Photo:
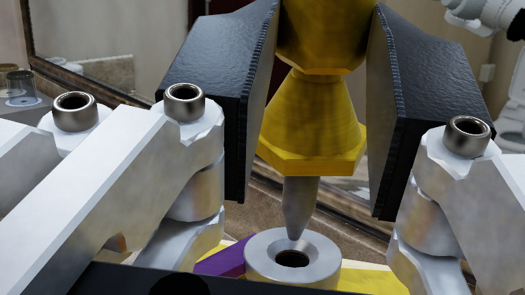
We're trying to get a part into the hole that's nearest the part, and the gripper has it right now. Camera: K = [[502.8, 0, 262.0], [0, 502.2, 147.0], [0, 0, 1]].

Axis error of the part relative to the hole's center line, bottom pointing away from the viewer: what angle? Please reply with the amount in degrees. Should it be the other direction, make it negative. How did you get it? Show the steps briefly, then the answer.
If it were straight, the part would be seen about 58° from end-on
It's seen about 49° from end-on
Its tail end leans 58 - 49 = 9° toward the viewer, so its bottom points away from the viewer
Answer: 9
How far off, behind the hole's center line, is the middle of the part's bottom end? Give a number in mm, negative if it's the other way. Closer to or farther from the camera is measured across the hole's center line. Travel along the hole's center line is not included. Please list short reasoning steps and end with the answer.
Bottom at (293, 236), hole at (292, 252)
Gap along the axis ≈ 4.4 mm
Pushed straight in, it lands at (292, 249)
Its miss has a component of 3.0 px away from the viewer
Scale that way ≈ 1.82 px/mm
Offset = 3.0 / 1.82 = 1.6 mm
Answer: 1.6
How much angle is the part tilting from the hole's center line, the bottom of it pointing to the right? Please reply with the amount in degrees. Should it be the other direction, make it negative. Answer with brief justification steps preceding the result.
Bottom at (293, 236)
50 mm back along its center line: (315, 87)
If it were straight, that would be at (304, 76)
The difference has a component of 10.6 px to the right
At about 3.86 px/mm, that's 10.6 / 3.86 = 2.7 mm
Its tail end leans asin(2.7 / 50) = 3° that way, so its bottom points to the left
Answer: -3
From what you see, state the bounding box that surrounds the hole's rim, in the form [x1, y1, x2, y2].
[268, 239, 316, 266]
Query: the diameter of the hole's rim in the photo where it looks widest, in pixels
48
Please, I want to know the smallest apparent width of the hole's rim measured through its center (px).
27
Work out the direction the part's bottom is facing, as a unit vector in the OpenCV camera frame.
[-0.07, 0.85, 0.52]
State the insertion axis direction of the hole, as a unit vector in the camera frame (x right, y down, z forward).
[-0.04, 0.93, 0.37]
